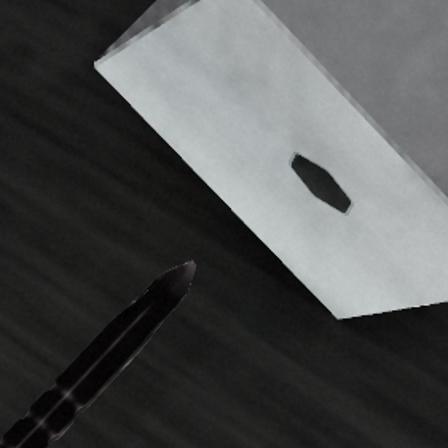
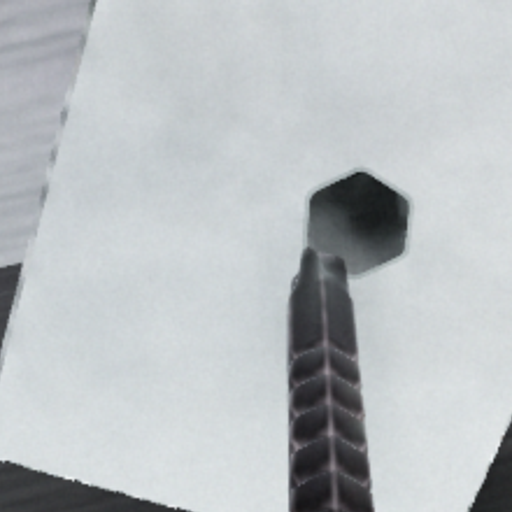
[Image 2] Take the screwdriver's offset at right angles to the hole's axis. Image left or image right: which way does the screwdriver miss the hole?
Image left
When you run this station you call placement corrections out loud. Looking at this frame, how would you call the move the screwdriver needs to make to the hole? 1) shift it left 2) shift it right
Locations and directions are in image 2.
2
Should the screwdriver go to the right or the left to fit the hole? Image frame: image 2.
It should go to the right.
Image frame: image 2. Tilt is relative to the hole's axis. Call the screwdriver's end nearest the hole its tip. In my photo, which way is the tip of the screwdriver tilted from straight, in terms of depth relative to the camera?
Away from the camera
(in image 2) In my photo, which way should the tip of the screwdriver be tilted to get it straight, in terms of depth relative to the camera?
Toward the camera
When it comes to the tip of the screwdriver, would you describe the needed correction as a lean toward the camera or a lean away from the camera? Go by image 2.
Toward
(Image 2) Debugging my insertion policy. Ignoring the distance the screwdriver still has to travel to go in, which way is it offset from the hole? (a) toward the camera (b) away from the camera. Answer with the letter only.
a
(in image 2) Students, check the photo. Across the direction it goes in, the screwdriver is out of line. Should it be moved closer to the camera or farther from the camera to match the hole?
Farther
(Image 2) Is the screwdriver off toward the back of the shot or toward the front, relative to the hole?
Toward the front
